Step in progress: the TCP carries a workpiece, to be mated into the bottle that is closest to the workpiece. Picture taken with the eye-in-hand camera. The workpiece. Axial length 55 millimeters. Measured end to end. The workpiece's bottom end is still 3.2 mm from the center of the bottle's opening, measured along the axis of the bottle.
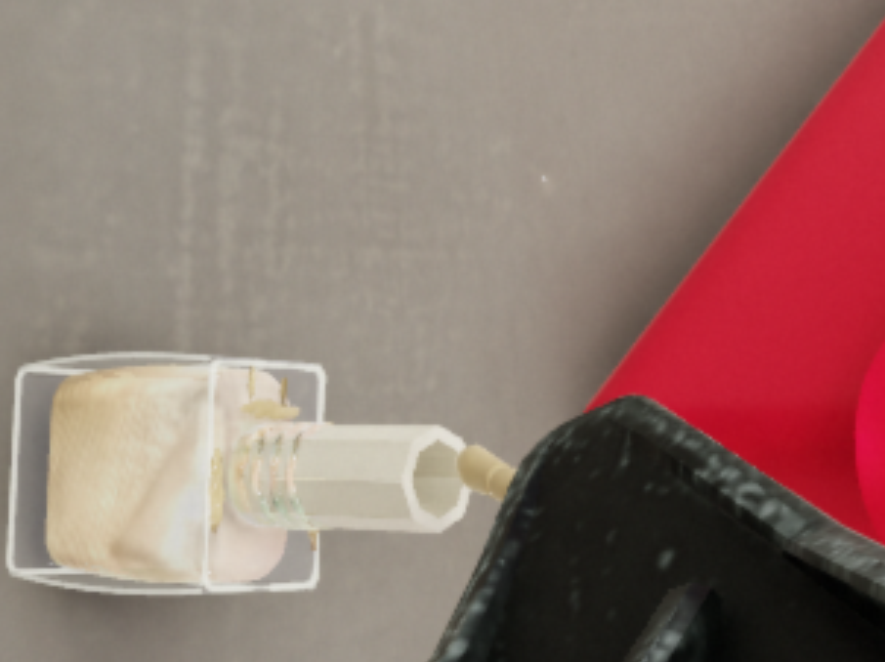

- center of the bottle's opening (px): (438, 479)
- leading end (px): (462, 460)
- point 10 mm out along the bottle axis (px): (510, 480)
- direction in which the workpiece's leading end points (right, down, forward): [-0.41, -0.12, 0.91]
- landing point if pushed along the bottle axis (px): (439, 460)

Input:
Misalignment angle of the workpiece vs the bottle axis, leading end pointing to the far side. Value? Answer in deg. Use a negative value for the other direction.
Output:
23.6

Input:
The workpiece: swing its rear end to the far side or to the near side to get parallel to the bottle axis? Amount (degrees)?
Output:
23.6 deg to the far side

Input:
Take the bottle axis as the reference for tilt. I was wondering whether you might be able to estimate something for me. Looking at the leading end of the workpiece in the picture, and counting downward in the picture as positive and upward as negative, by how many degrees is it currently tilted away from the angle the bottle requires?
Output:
-12.5°

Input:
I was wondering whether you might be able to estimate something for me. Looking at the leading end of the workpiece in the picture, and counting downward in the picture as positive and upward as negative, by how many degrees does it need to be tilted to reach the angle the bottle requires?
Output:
+12.5°
